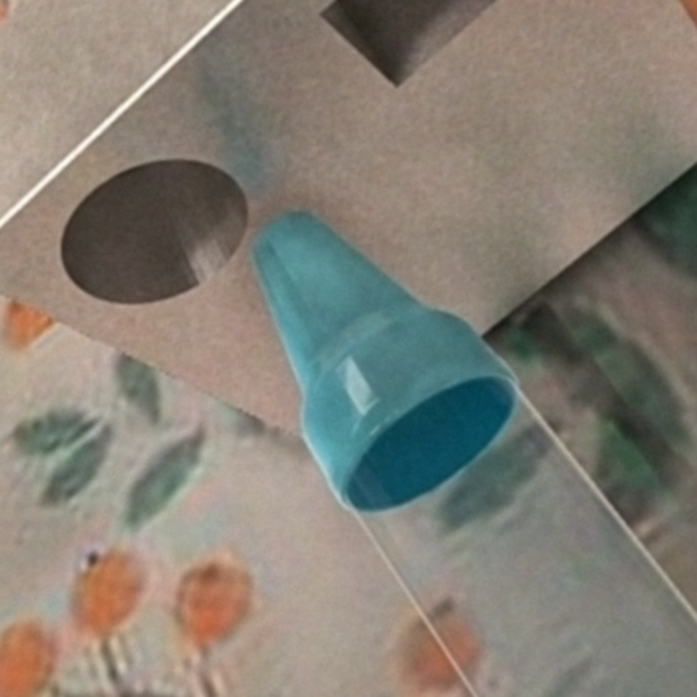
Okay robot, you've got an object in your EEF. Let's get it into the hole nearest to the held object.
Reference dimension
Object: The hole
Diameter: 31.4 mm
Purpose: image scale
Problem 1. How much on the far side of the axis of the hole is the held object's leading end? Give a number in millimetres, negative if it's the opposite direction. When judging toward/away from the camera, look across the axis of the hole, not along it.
4.1
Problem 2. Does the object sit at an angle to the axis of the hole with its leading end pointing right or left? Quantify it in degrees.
Left, 7 degrees
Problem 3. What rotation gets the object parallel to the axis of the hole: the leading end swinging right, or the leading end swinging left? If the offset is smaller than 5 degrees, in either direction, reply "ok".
Right
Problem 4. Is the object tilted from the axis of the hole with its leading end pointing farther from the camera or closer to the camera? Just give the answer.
Closer
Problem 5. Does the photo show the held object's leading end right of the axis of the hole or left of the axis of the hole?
Right
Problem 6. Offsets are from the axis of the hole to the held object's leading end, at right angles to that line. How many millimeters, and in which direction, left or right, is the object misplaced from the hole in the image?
18.3 mm, right
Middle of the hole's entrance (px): [156, 235]
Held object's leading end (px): [282, 236]
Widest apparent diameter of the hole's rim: 194 px
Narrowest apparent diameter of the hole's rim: 135 px
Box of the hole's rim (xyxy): [60, 159, 247, 304]
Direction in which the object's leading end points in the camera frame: [-0.52, -0.70, 0.50]
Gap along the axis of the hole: 8.3 mm
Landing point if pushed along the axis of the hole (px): [264, 203]
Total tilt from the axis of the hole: 9 degrees
